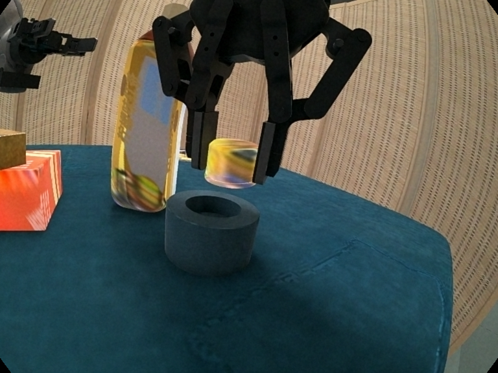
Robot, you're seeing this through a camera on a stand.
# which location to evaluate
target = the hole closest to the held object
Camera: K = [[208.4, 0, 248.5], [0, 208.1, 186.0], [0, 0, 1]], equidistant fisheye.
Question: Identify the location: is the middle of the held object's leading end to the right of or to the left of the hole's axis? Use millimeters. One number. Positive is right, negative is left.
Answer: 8.6
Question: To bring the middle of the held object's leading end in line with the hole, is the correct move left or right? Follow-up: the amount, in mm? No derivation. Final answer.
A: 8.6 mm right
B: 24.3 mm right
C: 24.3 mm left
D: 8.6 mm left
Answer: D
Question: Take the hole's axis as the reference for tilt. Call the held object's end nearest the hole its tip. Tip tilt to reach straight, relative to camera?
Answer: 9° toward the camera.
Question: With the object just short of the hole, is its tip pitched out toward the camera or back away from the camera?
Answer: Back away from the camera
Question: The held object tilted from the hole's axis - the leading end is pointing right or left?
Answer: Right
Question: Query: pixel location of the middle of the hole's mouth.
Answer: (213, 205)
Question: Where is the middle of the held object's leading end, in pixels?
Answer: (230, 177)
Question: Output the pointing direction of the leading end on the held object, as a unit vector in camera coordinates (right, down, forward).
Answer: [-0.15, 0.90, 0.40]
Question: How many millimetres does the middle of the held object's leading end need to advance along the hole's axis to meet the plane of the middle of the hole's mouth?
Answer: 21.4 mm
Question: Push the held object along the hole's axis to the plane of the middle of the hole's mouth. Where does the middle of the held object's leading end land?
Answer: (225, 207)
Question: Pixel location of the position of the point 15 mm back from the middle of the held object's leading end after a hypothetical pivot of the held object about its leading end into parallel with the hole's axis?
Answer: (234, 155)
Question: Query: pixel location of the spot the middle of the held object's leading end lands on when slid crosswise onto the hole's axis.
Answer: (218, 175)
